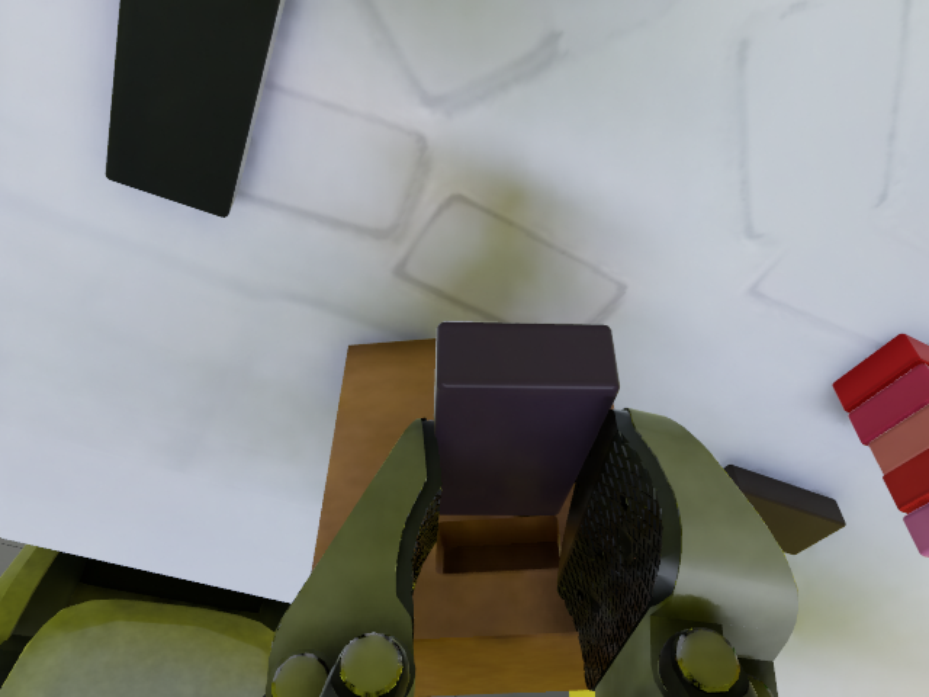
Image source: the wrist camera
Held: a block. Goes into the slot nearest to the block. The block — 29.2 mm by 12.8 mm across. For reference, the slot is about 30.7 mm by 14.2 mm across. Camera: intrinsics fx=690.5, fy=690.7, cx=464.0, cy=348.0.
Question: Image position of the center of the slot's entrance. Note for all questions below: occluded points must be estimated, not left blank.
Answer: [497, 544]

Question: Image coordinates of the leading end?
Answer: [494, 490]

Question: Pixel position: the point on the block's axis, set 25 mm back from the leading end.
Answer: [505, 444]

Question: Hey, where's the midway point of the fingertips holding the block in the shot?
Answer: [508, 424]

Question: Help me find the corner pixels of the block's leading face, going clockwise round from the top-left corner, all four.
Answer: [432, 464], [554, 465], [559, 517], [431, 516]

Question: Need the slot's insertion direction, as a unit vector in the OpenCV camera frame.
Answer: [0.11, 0.70, 0.71]

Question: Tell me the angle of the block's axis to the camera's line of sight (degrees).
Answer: 22°

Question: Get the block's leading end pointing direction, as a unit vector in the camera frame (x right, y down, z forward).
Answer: [-0.05, 0.54, 0.84]

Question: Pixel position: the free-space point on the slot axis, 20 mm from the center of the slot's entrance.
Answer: [491, 500]

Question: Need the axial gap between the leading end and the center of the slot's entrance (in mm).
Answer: 18 mm

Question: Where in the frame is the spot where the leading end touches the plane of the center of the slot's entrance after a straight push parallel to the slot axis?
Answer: [500, 529]

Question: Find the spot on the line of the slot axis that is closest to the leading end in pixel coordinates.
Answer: [491, 505]

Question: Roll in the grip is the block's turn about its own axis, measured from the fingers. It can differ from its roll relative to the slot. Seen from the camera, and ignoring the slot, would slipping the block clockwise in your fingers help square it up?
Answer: Yes

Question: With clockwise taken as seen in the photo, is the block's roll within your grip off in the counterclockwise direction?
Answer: Yes

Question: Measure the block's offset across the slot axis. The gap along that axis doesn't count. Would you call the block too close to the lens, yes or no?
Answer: No

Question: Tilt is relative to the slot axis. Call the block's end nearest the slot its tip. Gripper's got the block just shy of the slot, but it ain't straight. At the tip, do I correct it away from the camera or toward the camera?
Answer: Toward

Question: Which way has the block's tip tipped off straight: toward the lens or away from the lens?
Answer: Away from the lens, by 13°.

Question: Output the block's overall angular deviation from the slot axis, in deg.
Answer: 15°

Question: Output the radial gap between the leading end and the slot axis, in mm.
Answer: 4 mm
